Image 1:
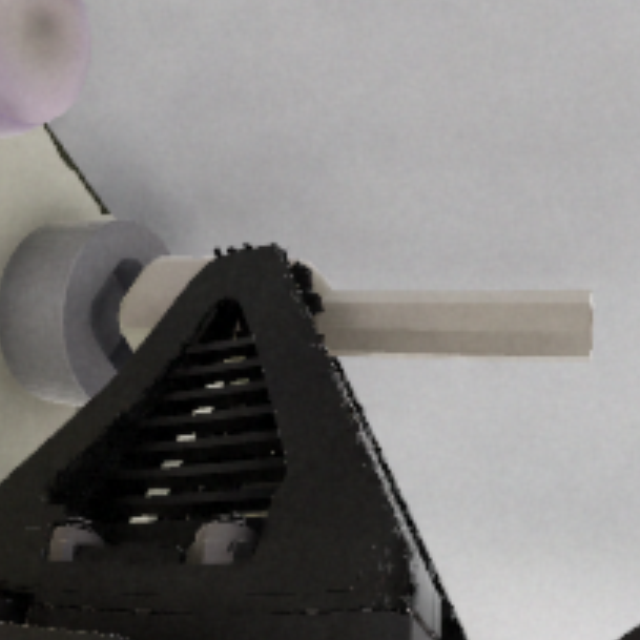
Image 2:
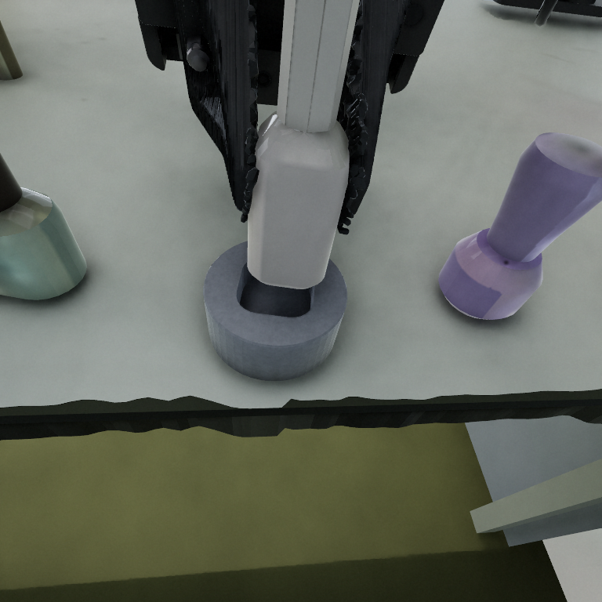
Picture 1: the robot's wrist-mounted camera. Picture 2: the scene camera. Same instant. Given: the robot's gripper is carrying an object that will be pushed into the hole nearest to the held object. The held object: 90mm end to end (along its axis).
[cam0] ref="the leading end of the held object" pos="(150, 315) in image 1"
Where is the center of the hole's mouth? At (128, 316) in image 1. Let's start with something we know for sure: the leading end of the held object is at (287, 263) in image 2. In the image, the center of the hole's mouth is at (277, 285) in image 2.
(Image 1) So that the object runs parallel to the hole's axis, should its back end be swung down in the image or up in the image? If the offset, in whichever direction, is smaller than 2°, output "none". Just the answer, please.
none

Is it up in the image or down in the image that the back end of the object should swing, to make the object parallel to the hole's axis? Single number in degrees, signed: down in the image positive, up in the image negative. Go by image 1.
0

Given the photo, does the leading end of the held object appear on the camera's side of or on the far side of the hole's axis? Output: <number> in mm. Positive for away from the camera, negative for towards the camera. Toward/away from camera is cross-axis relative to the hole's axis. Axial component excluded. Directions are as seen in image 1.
-3

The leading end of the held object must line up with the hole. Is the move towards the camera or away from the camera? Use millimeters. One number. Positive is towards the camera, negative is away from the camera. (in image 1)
-3

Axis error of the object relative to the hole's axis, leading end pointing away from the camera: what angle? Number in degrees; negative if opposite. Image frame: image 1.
1

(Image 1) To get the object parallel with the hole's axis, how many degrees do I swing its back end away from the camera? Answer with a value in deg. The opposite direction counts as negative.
1
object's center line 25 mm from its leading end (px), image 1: (251, 320)
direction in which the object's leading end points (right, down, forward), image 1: [-0.84, 0.05, 0.55]
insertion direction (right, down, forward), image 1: [-0.84, 0.04, 0.54]
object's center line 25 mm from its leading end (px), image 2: (296, 190)
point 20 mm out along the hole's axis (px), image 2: (281, 235)
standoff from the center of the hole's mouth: 8 mm
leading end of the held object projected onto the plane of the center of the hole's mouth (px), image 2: (285, 282)
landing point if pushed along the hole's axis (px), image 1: (121, 313)

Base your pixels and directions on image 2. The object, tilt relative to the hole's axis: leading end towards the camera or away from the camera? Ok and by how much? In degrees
0°
